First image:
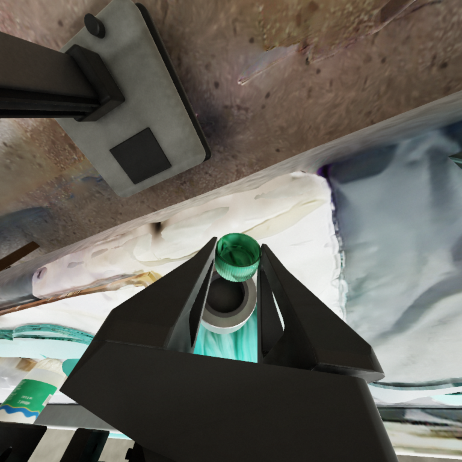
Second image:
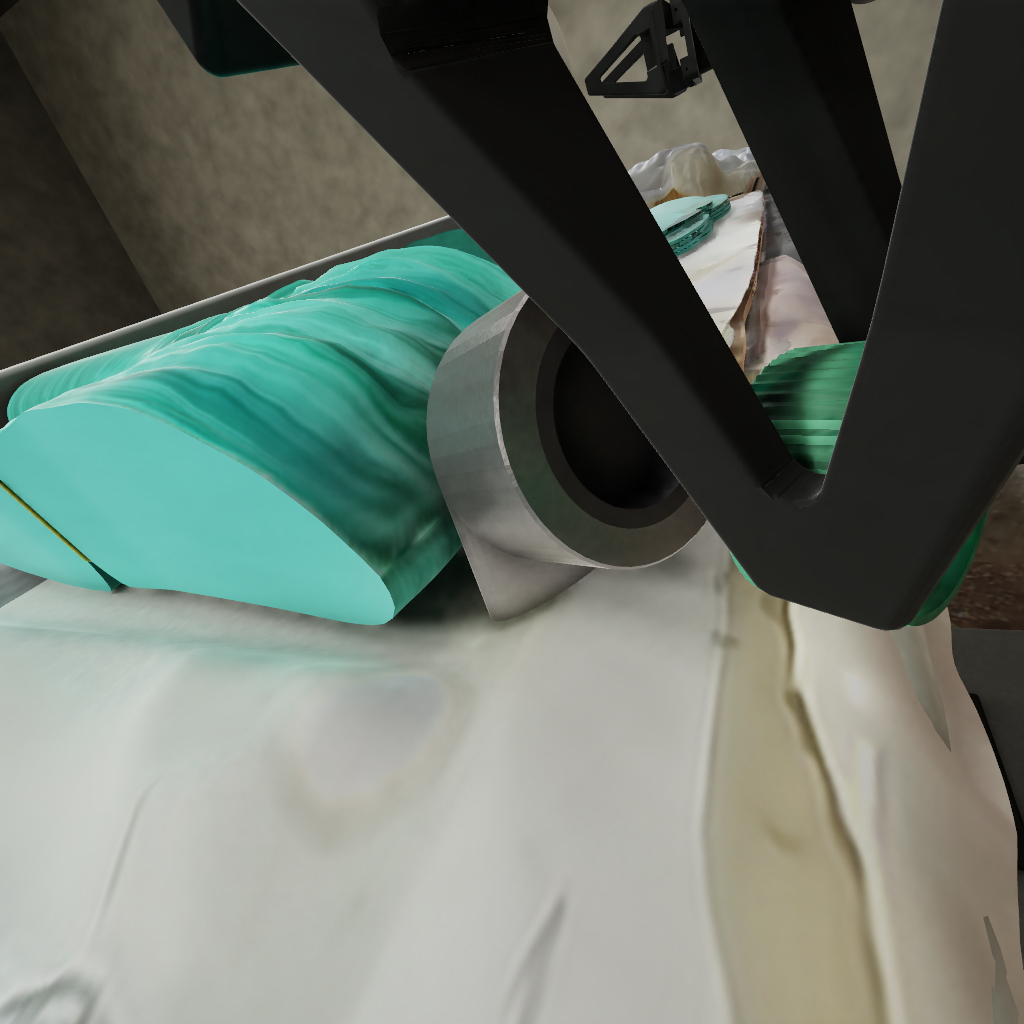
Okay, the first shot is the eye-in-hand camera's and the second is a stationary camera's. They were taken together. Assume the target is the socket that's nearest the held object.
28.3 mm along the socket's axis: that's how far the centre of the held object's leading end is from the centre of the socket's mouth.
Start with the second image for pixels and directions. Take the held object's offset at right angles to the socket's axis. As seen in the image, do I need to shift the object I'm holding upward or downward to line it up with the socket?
upward
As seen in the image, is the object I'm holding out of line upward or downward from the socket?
downward
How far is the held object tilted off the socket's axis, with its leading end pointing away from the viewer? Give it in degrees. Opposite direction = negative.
-2
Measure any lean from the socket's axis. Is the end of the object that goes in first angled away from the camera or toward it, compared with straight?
toward
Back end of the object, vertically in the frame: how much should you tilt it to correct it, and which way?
9°, up
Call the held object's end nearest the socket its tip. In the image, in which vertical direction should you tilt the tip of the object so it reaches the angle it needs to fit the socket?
Down
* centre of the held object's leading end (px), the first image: (235, 263)
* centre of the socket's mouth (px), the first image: (224, 291)
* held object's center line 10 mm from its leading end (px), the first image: (237, 254)
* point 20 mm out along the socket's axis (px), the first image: (226, 281)
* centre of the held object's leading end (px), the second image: (789, 473)
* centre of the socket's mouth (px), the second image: (631, 413)
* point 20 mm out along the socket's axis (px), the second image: (729, 391)
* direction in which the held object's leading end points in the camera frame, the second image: [-0.56, -0.13, 0.82]
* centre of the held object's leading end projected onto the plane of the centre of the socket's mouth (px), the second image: (636, 484)
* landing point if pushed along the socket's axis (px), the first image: (232, 279)
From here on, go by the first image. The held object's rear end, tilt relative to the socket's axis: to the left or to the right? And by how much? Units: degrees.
0 deg
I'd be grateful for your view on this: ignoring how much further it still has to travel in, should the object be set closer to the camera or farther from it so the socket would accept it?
closer
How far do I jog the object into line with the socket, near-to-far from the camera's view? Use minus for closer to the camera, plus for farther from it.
-11.4 mm
